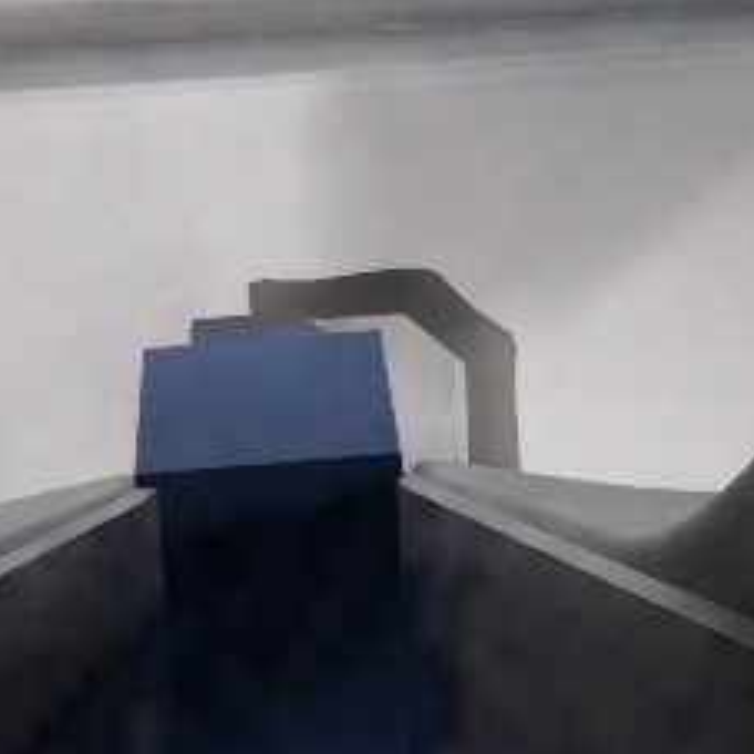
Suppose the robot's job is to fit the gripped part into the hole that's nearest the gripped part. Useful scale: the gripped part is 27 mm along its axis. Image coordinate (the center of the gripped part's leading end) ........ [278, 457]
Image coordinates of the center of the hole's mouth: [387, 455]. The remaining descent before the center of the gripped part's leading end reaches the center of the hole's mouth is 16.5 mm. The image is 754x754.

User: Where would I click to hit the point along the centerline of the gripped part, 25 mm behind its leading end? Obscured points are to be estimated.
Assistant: [288, 663]
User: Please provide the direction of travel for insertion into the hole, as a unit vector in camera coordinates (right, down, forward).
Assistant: [-0.01, -0.41, 0.91]
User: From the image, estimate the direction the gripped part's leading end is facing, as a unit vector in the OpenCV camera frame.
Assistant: [-0.01, -0.38, 0.93]
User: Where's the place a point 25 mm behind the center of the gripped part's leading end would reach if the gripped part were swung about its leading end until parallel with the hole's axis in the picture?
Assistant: [285, 680]
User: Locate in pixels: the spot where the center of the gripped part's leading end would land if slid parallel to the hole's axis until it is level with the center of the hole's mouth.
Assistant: [275, 346]
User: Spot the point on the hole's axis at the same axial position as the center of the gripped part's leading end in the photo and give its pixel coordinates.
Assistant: [402, 576]
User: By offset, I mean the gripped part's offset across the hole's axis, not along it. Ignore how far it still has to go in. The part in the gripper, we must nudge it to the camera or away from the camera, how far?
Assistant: Away from the camera, 7.8 mm.
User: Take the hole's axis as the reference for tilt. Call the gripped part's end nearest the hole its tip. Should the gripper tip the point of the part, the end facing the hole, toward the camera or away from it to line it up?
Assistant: Toward the camera
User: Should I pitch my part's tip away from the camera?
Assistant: No.
